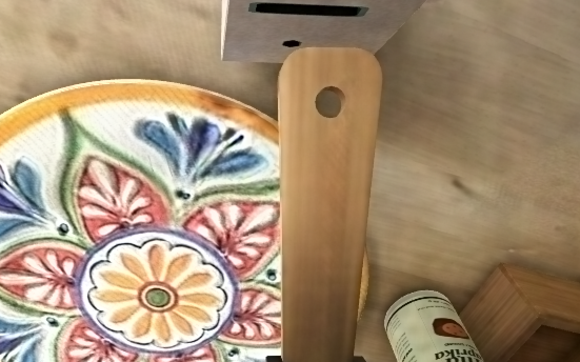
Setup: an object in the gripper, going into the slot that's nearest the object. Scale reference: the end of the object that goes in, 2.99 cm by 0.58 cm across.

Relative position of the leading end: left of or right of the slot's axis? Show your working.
Leading end at (331, 50), slot at (308, 9)
Gap along the axis ≈ 12.5 mm
Pushed straight in, it lands at (333, 1)
Its miss has a component of 25.6 px right
Scale that way ≈ 3.53 px/mm
Offset = 25.6 / 3.53 = 7.3 mm
Answer: right

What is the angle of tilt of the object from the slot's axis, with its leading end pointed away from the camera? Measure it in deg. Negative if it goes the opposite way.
-3

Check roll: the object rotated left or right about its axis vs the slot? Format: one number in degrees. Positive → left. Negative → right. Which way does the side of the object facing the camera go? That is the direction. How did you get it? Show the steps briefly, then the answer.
Across its leading end, its midline runs from (291, 49) to (371, 51)
Matched to the slot, that would run from (291, 49) to (370, 51)
So it's rolled about 1° left
Answer: 1

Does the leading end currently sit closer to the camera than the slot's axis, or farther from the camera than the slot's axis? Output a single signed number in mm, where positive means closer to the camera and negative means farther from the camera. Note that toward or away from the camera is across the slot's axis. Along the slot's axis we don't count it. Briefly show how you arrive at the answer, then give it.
Leading end at (331, 50), slot at (308, 9)
Gap along the axis ≈ 12.5 mm
Pushed straight in, it lands at (333, 1)
Its miss has a component of 7.1 px closer to the camera
Scale that way ≈ 1.52 px/mm
Offset = 7.1 / 1.52 = 4.7 mm
Answer: 4.7
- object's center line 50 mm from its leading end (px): (320, 227)
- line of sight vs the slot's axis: 69°
